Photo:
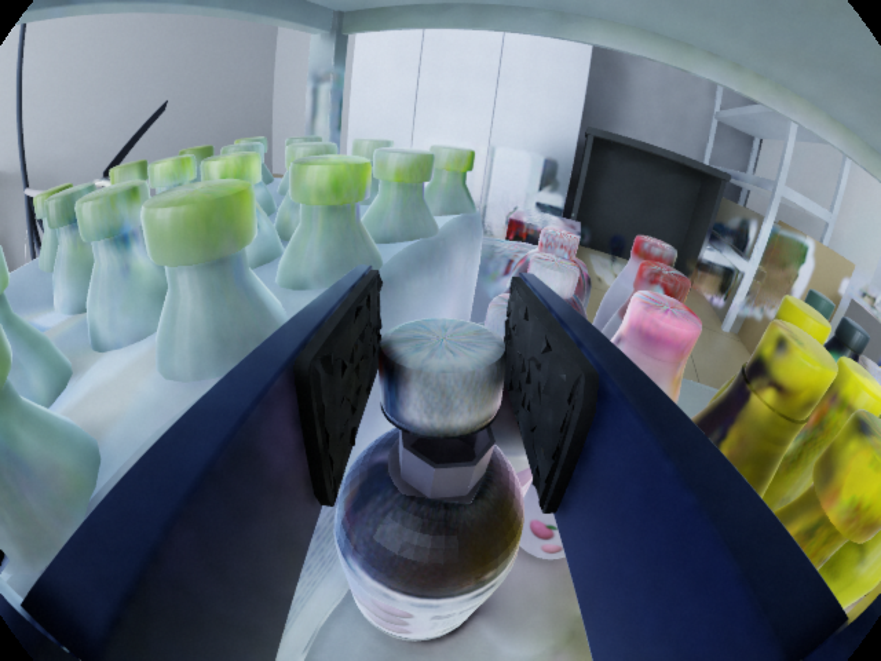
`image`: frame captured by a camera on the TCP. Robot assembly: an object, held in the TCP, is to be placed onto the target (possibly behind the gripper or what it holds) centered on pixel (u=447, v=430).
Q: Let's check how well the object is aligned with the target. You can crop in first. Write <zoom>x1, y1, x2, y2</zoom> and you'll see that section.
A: <zoom>330, 300, 540, 510</zoom>
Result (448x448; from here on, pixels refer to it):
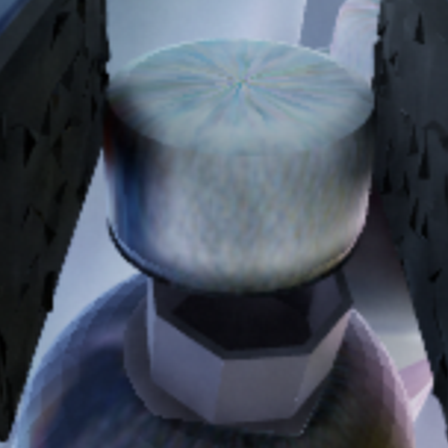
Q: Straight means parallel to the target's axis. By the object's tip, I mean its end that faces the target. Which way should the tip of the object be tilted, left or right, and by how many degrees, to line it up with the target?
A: Left, 6 degrees
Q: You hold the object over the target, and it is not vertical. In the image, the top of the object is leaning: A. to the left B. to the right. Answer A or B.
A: A
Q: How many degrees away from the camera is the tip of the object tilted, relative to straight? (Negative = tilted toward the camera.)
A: -8°
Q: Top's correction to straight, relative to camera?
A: 8° toward the camera.
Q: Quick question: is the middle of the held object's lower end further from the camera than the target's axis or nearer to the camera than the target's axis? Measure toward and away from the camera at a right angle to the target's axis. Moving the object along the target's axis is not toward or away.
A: Further
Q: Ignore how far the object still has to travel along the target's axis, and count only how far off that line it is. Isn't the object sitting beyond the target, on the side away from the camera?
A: Yes
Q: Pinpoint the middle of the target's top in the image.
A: [250, 278]
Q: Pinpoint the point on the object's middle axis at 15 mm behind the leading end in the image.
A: [238, 108]
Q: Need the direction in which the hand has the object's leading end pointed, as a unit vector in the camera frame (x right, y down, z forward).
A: [-0.03, 0.91, 0.40]
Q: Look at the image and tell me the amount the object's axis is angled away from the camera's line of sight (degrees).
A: 55°
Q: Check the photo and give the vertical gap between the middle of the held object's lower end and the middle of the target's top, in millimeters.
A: 6 mm
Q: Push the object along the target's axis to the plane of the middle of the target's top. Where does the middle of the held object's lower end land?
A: [230, 250]
